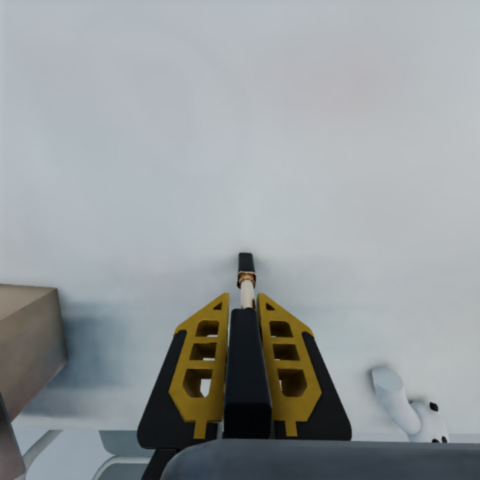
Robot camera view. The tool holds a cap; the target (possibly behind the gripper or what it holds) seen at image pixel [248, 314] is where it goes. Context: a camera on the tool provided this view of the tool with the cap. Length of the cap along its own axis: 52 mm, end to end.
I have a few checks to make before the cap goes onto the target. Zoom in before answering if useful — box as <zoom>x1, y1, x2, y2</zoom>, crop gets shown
<zoom>180, 260, 280, 360</zoom>
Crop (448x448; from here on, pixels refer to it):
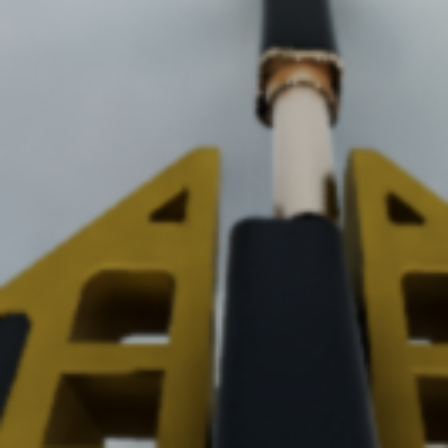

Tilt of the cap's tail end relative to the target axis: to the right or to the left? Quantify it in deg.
right, 1°

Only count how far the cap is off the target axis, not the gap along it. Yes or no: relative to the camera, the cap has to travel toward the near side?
Yes

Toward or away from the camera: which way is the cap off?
Away from the camera

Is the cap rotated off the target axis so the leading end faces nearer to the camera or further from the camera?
further

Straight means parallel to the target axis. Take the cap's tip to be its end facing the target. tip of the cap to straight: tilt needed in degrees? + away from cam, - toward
-8°

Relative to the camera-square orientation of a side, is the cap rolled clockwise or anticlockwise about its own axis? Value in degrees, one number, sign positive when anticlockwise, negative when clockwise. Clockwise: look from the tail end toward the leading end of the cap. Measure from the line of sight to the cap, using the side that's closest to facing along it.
-4
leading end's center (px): (284, 270)
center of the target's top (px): (308, 242)
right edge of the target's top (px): (343, 241)
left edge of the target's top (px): (272, 243)
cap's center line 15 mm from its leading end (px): (288, 349)
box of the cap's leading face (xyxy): [227, 216, 343, 323]
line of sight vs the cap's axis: 33°
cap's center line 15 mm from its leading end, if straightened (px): (286, 365)
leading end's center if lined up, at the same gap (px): (308, 248)
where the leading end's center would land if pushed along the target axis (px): (284, 263)
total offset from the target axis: 5 mm
